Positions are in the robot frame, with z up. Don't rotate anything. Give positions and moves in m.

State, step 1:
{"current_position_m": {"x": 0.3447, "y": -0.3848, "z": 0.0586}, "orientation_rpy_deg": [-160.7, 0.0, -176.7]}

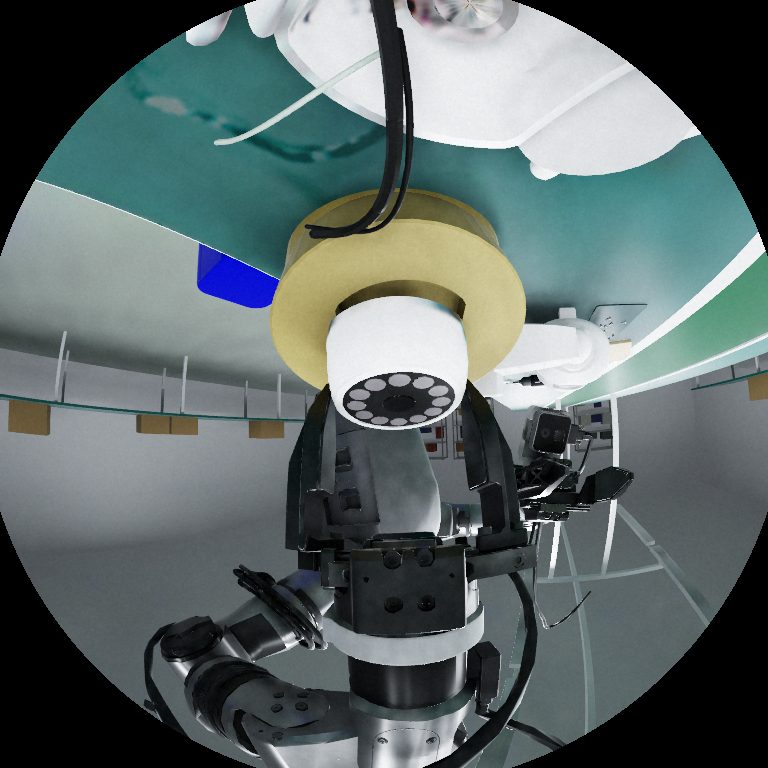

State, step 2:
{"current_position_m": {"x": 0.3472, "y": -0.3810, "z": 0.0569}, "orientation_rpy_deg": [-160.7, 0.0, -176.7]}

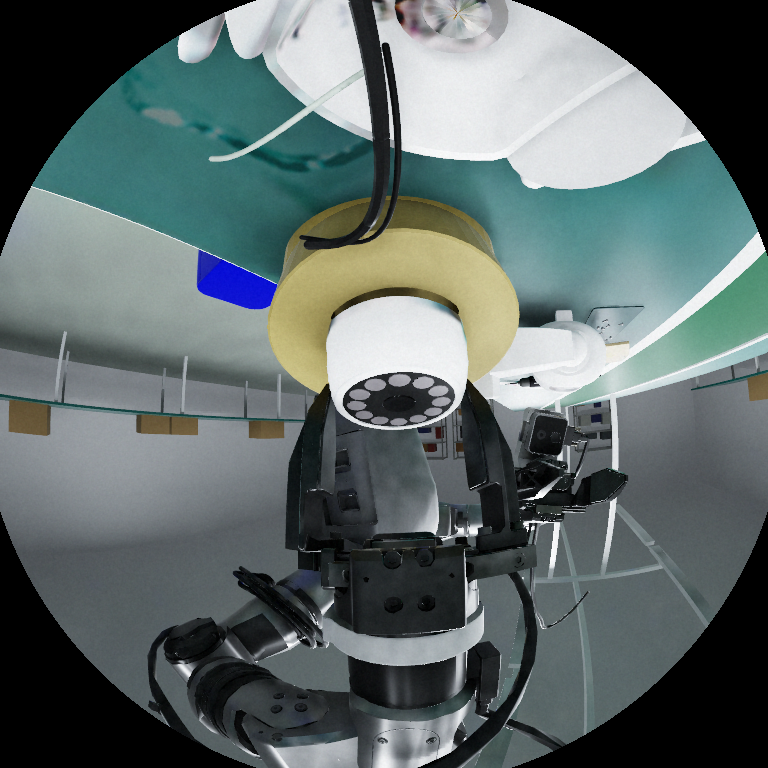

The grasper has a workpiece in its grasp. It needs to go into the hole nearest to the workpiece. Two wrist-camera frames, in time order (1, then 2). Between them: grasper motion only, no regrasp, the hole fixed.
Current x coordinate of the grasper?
0.3472 m
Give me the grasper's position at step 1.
{"x": 0.3447, "y": -0.3848, "z": 0.0586}
